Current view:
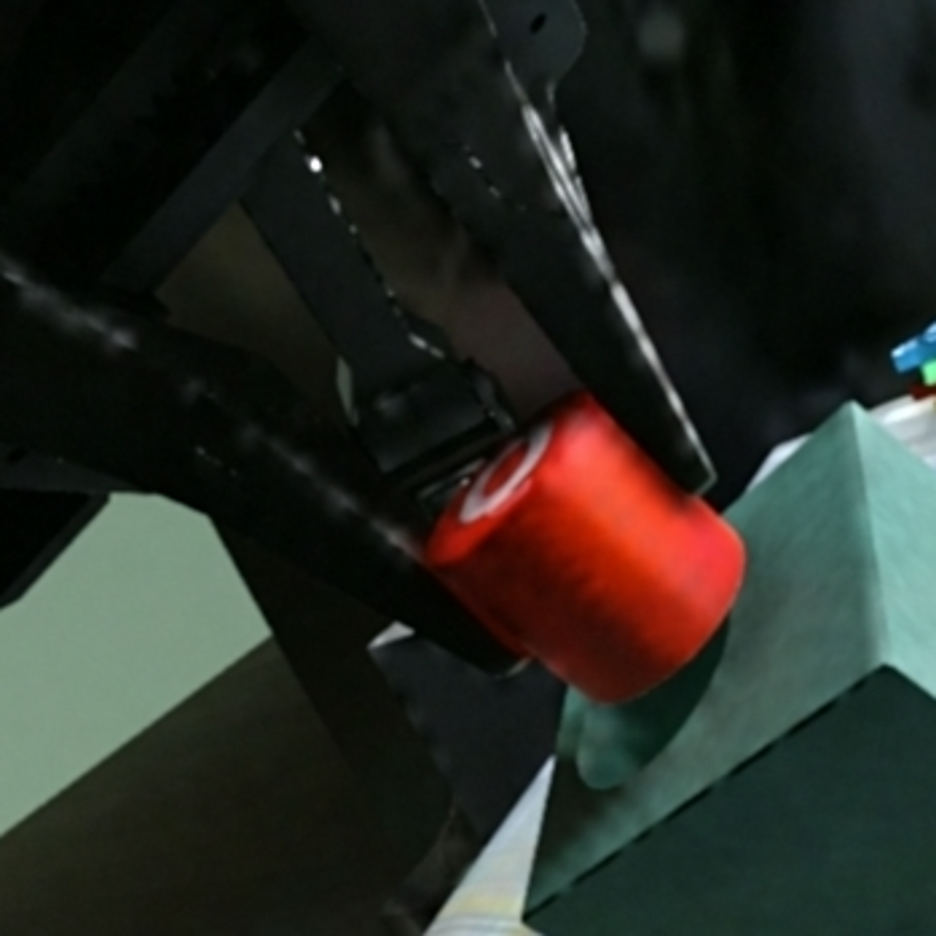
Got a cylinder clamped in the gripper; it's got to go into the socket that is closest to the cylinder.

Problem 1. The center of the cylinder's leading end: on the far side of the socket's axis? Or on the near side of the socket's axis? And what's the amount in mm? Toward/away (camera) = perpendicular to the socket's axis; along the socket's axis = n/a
near side, 4.2 mm
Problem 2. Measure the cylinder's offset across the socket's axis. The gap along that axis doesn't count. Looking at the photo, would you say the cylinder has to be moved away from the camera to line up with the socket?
Yes
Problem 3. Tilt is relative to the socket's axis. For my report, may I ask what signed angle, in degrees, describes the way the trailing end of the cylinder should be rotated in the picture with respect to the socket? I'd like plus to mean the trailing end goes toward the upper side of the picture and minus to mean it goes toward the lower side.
-7°
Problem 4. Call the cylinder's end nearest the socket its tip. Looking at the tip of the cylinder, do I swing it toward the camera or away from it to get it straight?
Toward
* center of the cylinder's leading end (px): [660, 616]
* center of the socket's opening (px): [650, 682]
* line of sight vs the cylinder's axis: 65°
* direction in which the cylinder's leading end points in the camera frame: [0.70, 0.65, 0.31]
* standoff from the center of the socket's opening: 6.0 mm
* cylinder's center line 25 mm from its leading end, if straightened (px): [510, 509]
